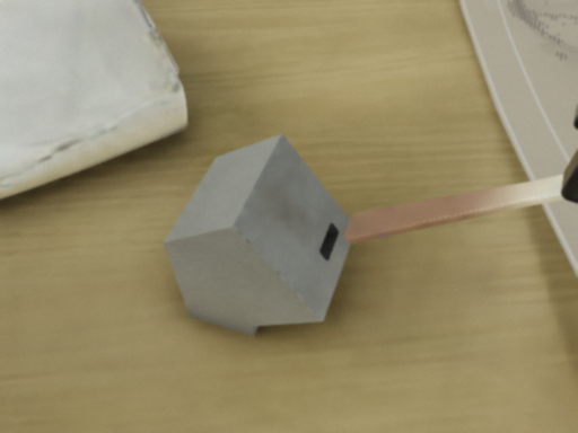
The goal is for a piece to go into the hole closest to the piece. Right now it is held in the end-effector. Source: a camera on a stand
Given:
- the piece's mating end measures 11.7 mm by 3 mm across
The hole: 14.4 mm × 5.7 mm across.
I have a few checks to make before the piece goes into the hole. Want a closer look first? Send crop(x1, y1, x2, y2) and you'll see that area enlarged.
crop(270, 80, 520, 330)
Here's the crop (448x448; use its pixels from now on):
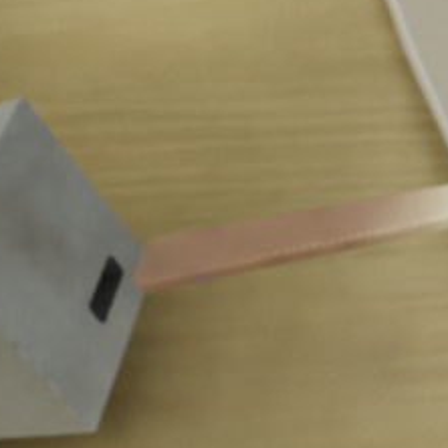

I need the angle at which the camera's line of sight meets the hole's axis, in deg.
54°

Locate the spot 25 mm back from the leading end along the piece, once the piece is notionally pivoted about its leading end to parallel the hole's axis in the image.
[262, 243]

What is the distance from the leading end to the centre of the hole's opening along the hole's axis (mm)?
14.7 mm

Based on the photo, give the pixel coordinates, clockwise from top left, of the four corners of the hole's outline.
[109, 252], [124, 271], [103, 326], [88, 307]

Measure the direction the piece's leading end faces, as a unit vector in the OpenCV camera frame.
[-0.75, 0.18, 0.64]

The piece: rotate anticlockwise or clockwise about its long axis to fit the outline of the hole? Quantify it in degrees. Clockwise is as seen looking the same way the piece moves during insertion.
Clockwise, 2°

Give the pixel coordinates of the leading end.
[140, 266]

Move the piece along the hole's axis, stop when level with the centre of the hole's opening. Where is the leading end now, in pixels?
[78, 278]

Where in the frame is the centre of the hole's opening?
[106, 288]

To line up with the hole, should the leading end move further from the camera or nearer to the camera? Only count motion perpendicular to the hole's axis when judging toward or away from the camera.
Further

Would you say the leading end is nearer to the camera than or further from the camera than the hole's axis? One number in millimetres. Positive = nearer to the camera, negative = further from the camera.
8.5
